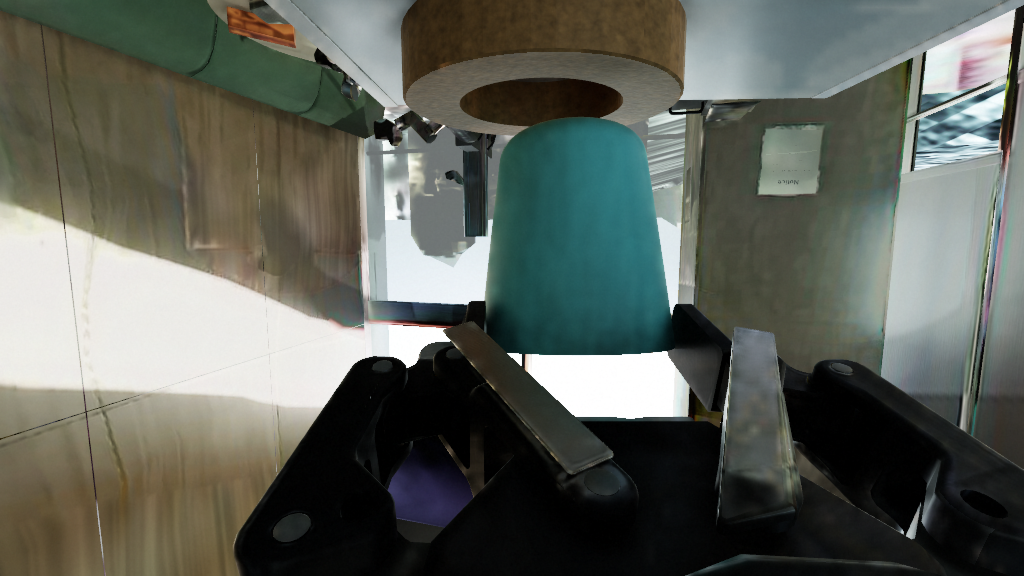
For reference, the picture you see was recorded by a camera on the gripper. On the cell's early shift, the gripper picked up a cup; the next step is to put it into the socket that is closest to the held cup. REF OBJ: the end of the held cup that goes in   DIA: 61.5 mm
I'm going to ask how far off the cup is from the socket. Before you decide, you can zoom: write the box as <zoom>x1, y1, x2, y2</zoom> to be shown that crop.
<zoom>360, 0, 790, 430</zoom>
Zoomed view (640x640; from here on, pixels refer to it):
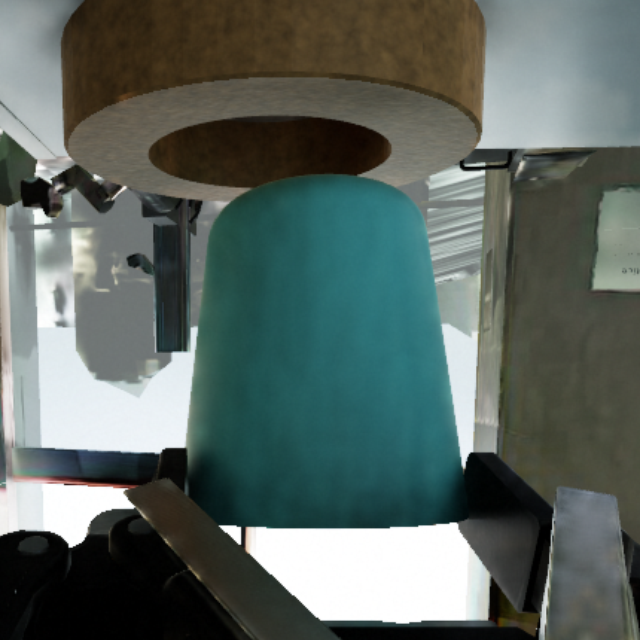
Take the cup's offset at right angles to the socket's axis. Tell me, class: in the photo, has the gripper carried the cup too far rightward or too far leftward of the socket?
It has carried it too far rightward.
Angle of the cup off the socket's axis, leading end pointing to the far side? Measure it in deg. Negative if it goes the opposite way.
9.4
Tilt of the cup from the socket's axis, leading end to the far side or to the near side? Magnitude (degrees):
Far side, 9.4 degrees
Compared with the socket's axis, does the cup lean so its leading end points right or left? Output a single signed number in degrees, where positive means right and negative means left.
-1.3
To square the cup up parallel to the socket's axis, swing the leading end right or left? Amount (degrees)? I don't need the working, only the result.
Right, 1.3 degrees
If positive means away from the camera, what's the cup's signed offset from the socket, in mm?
-3.9 mm
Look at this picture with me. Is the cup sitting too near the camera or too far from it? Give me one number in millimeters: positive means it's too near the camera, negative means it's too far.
+3.9 mm
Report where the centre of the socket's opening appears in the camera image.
[268, 158]
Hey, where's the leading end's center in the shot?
[314, 206]
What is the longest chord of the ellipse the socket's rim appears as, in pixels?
243 px
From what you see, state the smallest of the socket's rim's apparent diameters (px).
72 px
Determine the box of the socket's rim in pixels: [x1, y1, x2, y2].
[148, 115, 391, 188]
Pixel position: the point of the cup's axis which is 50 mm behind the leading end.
[317, 387]
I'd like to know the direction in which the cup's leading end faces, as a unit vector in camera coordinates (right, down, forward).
[-0.01, -1.00, 0.05]
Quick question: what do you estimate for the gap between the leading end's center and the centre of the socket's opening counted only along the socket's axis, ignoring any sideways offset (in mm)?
14.3 mm
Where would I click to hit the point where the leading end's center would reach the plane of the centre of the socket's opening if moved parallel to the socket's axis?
[314, 152]
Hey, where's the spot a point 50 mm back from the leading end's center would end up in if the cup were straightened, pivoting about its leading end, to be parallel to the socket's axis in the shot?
[312, 388]
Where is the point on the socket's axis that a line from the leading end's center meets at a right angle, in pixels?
[268, 211]
